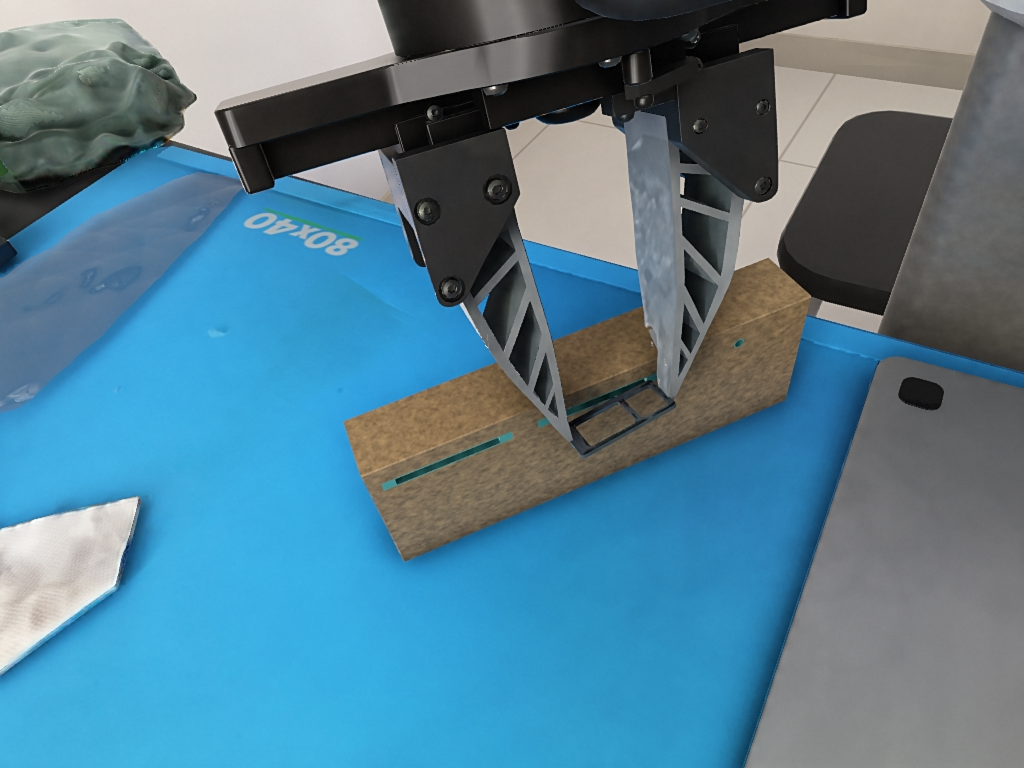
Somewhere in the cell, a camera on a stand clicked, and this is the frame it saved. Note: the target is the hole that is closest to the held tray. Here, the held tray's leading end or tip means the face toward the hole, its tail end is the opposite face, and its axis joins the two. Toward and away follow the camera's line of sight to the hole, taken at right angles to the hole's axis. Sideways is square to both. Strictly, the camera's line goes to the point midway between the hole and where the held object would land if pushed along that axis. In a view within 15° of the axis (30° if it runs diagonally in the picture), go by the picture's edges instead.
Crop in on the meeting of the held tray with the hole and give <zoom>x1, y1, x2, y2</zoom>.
<zoom>510, 320, 690, 500</zoom>
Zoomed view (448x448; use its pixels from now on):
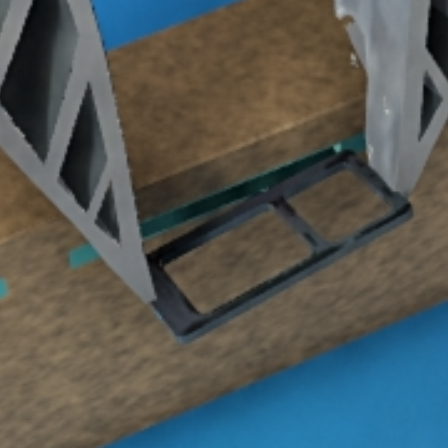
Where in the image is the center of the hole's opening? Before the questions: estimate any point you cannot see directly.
[222, 198]
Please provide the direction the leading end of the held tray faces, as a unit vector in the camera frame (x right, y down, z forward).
[-0.35, -0.54, 0.77]
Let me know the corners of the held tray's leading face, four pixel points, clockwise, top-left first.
[123, 266], [348, 146], [350, 154], [126, 273]
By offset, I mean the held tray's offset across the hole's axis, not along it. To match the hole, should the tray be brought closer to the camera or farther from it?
Farther
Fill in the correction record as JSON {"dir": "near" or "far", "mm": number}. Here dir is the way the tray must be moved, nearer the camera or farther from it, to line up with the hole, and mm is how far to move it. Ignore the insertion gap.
{"dir": "far", "mm": 2.4}
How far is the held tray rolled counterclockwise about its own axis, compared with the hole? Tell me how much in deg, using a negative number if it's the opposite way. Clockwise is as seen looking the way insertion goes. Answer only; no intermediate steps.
8
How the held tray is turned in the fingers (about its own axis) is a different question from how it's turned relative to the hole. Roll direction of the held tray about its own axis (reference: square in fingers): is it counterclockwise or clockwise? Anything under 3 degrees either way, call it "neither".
Counterclockwise
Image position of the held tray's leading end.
[237, 209]
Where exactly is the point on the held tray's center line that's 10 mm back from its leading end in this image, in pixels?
[277, 259]
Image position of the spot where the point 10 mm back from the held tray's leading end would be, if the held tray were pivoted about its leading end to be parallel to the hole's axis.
[278, 269]
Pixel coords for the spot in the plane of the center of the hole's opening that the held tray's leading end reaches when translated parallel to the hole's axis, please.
[221, 185]
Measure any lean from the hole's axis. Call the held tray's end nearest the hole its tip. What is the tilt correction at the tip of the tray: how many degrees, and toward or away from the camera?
9° toward the camera
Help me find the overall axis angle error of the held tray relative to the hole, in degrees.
10 degrees
